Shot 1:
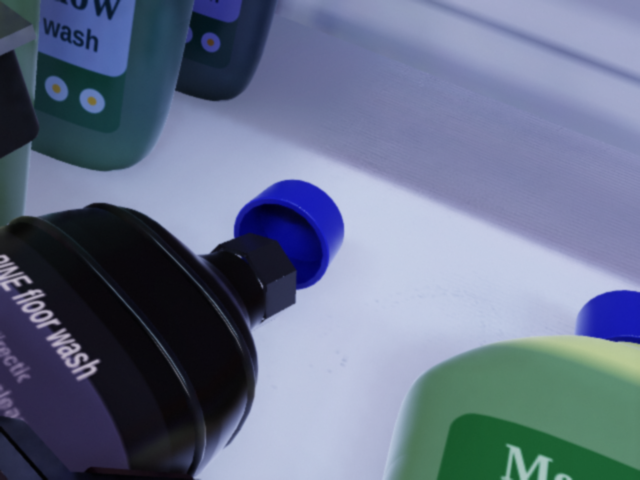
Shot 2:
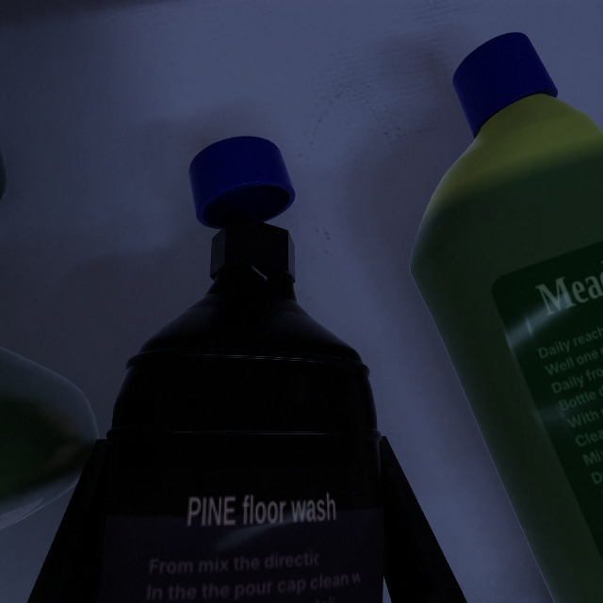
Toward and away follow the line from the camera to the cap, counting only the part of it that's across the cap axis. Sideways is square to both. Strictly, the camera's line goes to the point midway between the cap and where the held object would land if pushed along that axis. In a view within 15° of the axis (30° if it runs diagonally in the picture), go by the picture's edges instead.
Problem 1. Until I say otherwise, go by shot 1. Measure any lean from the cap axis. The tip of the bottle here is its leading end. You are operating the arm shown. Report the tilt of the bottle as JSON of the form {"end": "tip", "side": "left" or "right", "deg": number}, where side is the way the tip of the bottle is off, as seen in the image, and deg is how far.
{"end": "tip", "side": "right", "deg": 17}
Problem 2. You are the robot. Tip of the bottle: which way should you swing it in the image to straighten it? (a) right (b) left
b
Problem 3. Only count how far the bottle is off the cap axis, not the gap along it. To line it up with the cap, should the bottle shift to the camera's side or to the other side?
the camera's side
